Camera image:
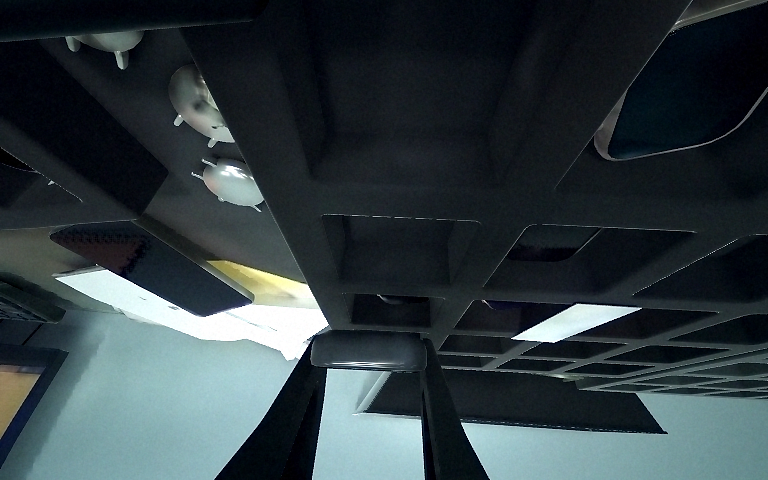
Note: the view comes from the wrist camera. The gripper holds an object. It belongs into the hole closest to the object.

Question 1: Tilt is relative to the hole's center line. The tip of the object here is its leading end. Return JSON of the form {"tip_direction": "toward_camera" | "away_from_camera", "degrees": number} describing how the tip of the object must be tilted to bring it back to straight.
{"tip_direction": "away_from_camera", "degrees": 10}

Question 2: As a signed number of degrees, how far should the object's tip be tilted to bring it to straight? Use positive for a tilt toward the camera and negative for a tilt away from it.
-10°

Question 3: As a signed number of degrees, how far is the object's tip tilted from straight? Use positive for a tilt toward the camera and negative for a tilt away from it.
+10°

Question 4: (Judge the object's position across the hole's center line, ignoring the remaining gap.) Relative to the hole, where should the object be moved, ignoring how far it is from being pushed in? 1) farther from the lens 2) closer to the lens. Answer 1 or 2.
1

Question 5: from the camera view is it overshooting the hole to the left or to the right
to the left
